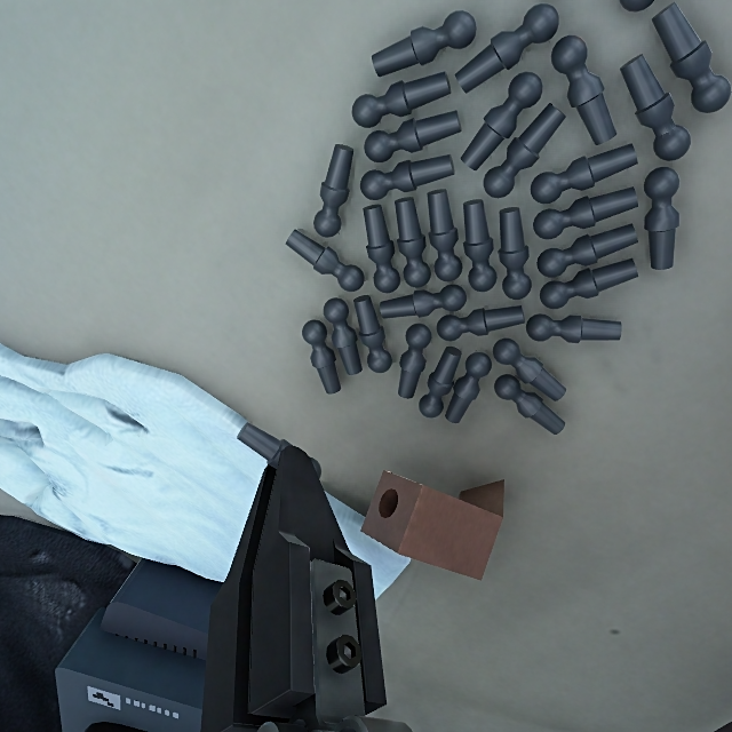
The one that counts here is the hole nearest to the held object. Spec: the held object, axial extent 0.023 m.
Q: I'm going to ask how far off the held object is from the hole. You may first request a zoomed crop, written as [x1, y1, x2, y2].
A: [220, 360, 500, 640]
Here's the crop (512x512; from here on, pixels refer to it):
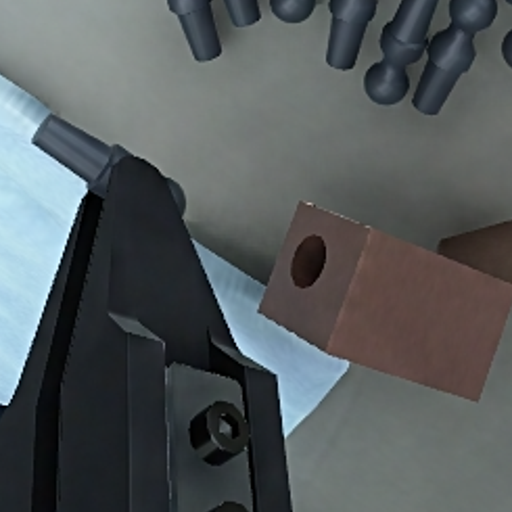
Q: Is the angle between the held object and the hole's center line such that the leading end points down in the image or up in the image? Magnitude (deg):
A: down, 11°
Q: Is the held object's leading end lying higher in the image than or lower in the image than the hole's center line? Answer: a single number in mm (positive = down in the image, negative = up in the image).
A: 0.2
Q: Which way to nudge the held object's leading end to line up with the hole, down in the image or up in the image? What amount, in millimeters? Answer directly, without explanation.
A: up, 0.2 mm
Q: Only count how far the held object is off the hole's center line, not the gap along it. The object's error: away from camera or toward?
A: Toward the camera.
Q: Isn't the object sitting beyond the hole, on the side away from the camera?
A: No
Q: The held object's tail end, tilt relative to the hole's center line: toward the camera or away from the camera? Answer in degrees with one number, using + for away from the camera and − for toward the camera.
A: 10
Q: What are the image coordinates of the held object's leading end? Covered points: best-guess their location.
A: (181, 216)
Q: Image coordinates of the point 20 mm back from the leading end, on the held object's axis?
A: (60, 140)
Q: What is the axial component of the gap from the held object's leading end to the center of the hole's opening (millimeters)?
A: 24.5 mm
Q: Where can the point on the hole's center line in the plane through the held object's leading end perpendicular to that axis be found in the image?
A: (174, 211)
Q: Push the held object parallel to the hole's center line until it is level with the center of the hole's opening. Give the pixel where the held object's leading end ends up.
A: (316, 266)
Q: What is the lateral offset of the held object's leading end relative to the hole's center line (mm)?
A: 2.4 mm
